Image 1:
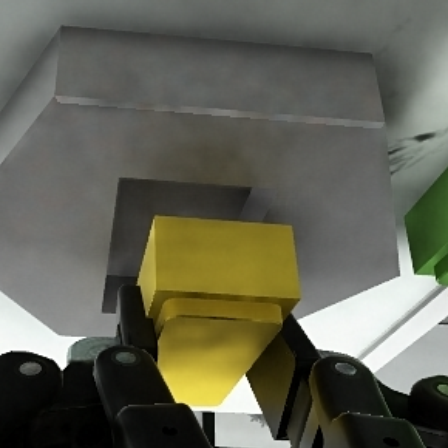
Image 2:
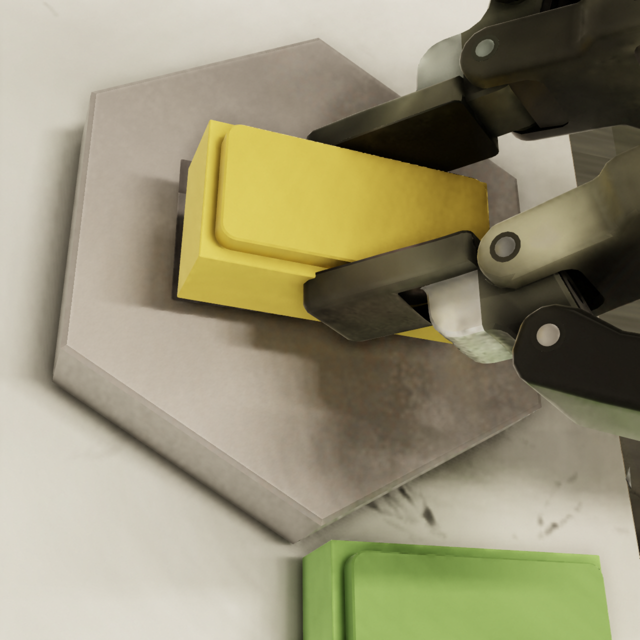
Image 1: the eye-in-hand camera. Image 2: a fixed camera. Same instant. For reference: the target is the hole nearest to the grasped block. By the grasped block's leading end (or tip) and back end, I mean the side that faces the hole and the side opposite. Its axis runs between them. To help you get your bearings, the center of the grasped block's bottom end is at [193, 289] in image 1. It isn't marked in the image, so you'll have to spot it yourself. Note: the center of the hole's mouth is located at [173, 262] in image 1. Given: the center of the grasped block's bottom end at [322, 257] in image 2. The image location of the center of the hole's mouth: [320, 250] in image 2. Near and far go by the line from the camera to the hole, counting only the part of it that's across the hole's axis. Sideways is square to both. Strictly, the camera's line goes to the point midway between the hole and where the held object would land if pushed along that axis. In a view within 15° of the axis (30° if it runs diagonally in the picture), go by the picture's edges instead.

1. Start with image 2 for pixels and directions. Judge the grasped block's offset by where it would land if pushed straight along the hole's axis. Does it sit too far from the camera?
No.
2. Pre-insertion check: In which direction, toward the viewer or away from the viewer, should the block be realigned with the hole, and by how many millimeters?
Away from the viewer, 6 mm
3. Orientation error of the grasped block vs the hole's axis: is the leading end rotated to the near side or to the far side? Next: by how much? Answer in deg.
0°
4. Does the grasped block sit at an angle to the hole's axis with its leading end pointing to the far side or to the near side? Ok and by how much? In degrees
0°
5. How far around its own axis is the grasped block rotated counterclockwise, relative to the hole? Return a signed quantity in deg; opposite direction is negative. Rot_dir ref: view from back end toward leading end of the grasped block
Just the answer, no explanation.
-1
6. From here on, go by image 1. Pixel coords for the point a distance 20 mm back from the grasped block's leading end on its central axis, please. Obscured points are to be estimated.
[196, 356]
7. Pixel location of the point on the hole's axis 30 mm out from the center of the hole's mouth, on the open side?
[174, 363]
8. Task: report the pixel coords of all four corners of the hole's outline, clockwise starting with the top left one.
[118, 177], [278, 189], [211, 319], [101, 312]
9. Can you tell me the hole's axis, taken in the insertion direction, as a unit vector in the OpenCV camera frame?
[0.03, -0.91, 0.40]
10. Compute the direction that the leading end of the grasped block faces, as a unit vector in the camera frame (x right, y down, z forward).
[0.02, -0.91, 0.42]
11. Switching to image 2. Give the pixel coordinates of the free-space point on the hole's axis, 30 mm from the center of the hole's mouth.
[368, 183]
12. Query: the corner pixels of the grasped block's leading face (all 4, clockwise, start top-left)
[188, 168], [447, 223], [453, 344], [176, 297]
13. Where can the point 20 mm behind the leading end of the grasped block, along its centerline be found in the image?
[356, 214]
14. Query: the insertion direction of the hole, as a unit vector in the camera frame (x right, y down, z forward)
[-0.33, 0.40, 0.85]
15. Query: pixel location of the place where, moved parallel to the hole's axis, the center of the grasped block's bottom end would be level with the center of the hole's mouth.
[312, 271]
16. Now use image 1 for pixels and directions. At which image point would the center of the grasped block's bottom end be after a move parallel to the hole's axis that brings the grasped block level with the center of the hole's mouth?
[193, 267]
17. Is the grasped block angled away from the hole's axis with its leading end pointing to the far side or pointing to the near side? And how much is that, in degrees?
Far side, 1°
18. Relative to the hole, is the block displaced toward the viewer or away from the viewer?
Away from the viewer
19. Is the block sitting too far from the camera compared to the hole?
Yes
